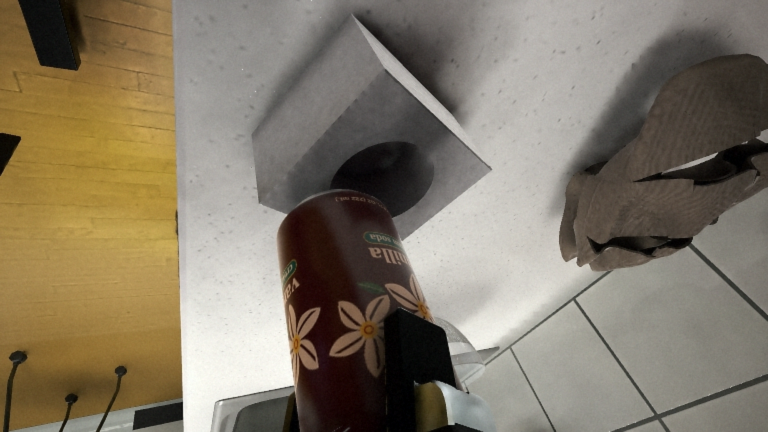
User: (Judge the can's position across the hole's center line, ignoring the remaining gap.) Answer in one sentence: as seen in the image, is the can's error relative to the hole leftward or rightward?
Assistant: Its error is leftward.

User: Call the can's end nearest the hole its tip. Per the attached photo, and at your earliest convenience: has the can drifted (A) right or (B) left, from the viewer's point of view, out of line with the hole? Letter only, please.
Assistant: B

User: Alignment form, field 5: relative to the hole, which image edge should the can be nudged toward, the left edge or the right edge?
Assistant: Right edge
